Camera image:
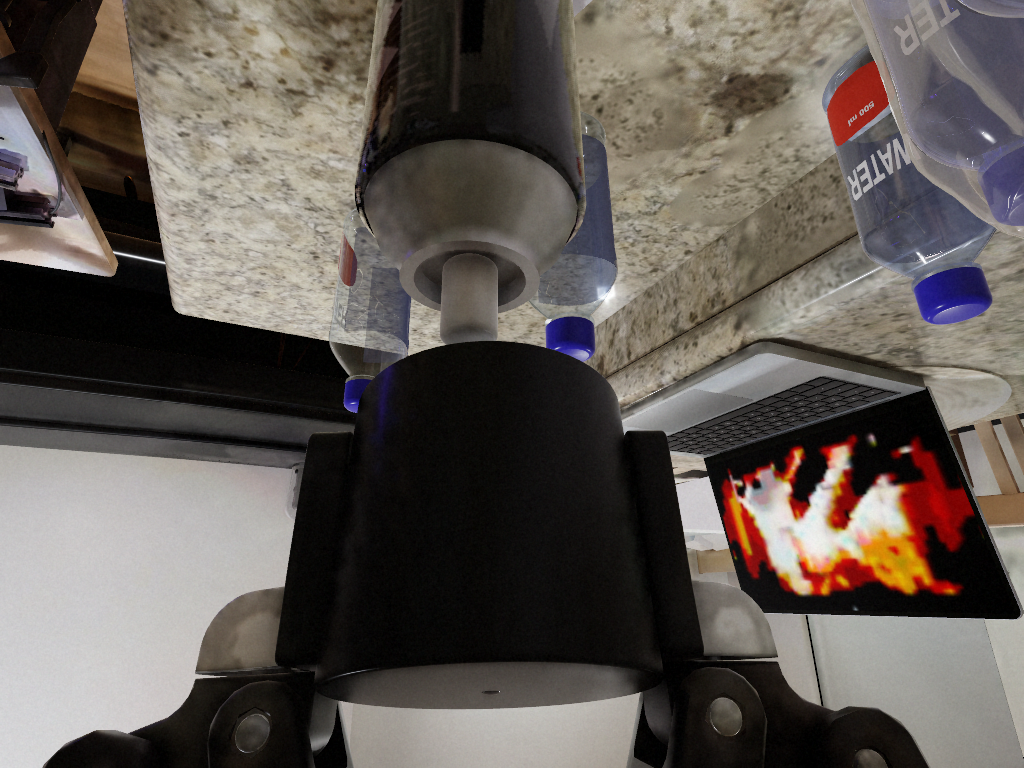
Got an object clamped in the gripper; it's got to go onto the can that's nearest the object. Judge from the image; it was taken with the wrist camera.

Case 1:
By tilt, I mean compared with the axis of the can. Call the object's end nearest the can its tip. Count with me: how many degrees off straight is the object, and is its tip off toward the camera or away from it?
15 degrees, away from the camera.
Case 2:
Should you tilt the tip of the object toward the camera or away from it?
toward
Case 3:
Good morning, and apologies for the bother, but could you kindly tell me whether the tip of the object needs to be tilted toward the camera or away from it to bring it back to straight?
Toward
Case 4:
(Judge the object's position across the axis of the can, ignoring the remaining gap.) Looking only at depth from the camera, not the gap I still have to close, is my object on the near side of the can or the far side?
It's on the far side.
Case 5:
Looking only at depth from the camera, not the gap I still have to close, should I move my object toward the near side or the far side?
Toward the near side.
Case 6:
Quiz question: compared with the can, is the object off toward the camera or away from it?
Away from it
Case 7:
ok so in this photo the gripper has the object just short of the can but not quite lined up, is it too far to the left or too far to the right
too far to the right
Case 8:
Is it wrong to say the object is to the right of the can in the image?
No
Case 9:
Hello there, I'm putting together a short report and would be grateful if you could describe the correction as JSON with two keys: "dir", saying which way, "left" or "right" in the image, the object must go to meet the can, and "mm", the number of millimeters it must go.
{"dir": "left", "mm": 4.5}
